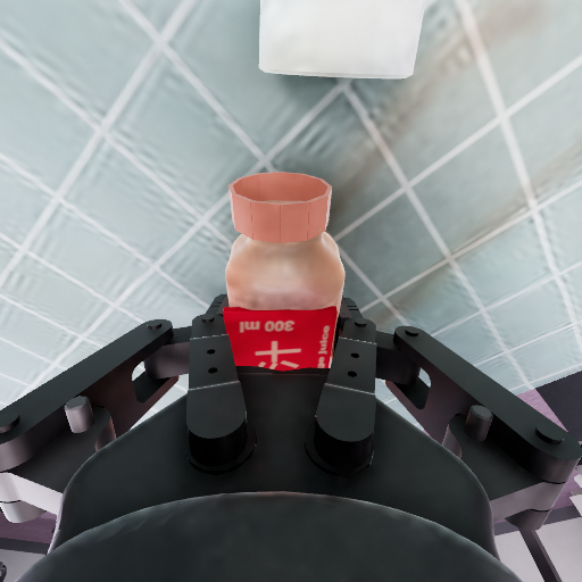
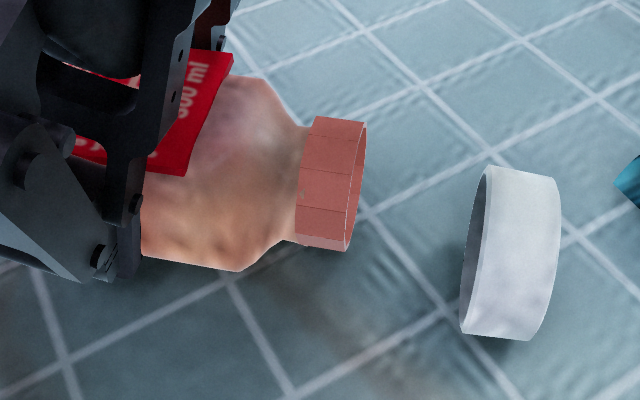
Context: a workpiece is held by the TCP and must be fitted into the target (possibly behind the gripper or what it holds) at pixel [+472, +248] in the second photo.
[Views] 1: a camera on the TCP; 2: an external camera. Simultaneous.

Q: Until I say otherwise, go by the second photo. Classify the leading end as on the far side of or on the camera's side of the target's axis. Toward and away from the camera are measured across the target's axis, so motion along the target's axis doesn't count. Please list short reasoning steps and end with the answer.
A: The second photo: leading end at (356, 186), target at (472, 248)
The first photo: leading end at (280, 185), target at (334, 73)
Let g be the gap along the axis, d the offset away from the second photo's camera, and s the offset downward in the second photo
s ≈ -11.2 mm
In the second photo it looks 32.8 mm out along the axis: 1.0 g + 0.1 d = 32.8
In the first photo it looks -15.0 mm across the axis (right is positive): -0.69 d + 0.72 s = -15.0
Solving: g = 31.8 mm, d = 10.1 mm
Answer: far side
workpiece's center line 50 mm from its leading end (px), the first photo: (280, 296)
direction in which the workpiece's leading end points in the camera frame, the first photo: [0.02, -0.79, -0.61]
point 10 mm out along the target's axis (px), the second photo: (432, 241)
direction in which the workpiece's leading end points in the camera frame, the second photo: [0.98, 0.16, -0.15]
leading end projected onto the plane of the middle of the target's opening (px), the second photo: (475, 204)
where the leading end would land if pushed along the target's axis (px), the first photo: (281, 72)
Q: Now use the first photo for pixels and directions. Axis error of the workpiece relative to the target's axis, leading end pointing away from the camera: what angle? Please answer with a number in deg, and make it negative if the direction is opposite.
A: 1
